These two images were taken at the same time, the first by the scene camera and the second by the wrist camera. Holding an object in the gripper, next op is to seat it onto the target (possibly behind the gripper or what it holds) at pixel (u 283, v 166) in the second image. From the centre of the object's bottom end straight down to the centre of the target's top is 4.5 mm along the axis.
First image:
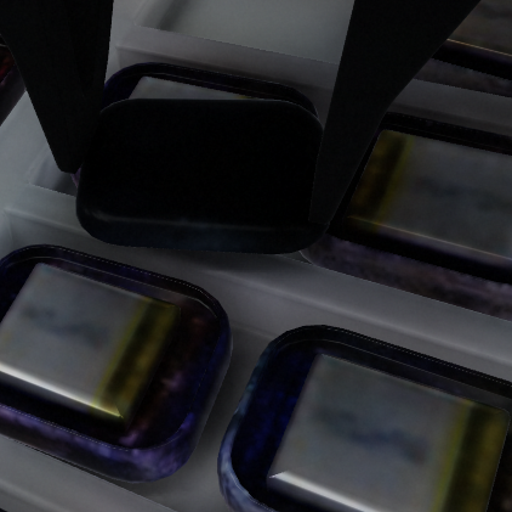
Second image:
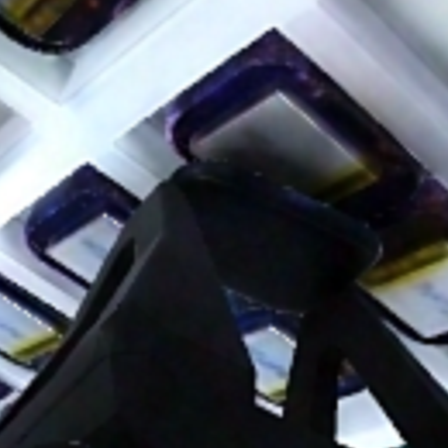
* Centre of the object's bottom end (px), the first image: (200, 173)
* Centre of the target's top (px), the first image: (183, 124)
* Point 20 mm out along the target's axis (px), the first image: (181, 49)
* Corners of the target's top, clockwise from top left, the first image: (142, 71), (274, 98), (230, 184), (92, 150)
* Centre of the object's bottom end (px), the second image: (257, 239)
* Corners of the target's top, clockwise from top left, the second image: (184, 152), (279, 91), (383, 181), (286, 230)
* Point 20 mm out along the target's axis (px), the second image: (267, 246)
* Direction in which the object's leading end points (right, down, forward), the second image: [0.18, -0.82, 0.55]
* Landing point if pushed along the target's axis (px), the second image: (260, 223)
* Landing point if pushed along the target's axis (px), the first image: (200, 188)
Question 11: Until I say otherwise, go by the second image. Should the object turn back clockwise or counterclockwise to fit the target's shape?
clockwise
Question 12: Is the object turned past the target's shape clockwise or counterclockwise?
counterclockwise
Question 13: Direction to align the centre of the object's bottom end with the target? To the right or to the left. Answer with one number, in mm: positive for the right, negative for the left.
+2
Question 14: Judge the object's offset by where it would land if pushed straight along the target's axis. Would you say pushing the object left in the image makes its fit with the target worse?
Yes
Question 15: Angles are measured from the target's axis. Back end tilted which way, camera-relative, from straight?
Away from the camera.
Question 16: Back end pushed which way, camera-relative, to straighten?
Toward the camera.
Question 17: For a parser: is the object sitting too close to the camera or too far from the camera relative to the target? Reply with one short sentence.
It is too far from the camera.
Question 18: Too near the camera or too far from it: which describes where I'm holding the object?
Too far from it.
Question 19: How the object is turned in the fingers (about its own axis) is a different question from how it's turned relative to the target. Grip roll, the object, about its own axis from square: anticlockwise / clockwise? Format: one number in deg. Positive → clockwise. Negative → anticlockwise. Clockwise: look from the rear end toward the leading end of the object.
-11.4
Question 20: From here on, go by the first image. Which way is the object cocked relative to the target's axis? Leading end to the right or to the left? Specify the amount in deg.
Left, 0.7°
